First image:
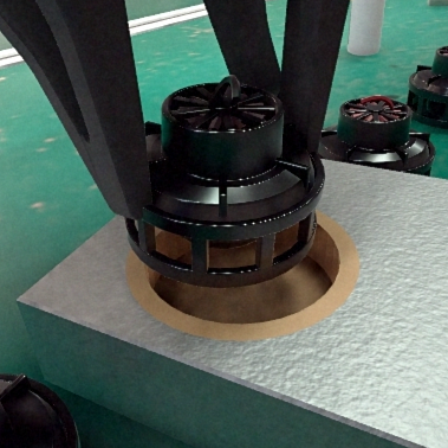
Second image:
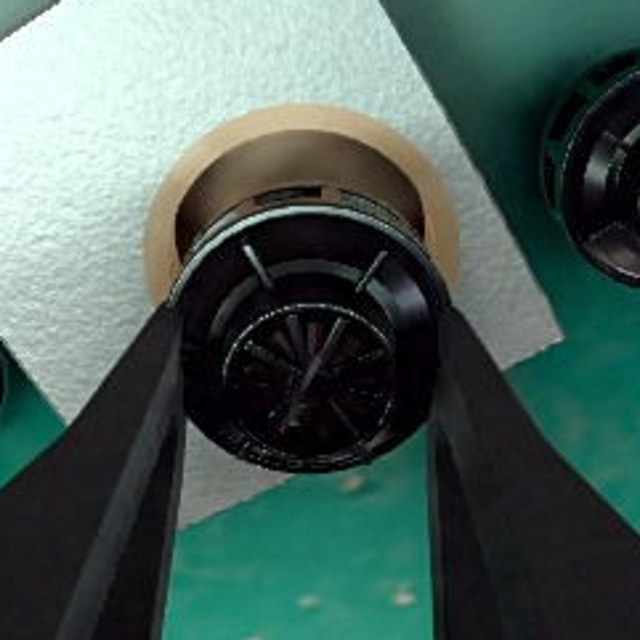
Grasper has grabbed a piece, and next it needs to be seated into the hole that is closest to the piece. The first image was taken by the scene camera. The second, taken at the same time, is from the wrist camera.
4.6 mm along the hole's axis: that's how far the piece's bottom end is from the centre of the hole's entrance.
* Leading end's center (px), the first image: (220, 222)
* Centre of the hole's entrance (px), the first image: (241, 253)
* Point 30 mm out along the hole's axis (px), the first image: (236, 113)
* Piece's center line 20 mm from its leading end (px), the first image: (222, 135)
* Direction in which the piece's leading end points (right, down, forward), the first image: [-0.02, 0.81, 0.58]
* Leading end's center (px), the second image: (307, 309)
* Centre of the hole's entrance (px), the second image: (302, 258)
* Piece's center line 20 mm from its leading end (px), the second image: (310, 365)
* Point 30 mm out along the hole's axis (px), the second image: (308, 354)
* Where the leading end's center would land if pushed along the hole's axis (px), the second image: (306, 296)
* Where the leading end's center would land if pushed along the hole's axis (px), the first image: (221, 240)

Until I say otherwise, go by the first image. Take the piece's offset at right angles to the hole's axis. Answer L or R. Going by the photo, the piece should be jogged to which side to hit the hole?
R

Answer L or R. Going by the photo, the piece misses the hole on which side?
L

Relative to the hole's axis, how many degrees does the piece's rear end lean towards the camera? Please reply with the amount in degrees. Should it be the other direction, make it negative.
4

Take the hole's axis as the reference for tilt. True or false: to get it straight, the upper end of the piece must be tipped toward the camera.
False

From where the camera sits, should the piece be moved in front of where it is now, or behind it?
in front

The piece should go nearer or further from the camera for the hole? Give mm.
Nearer, 4.8 mm.
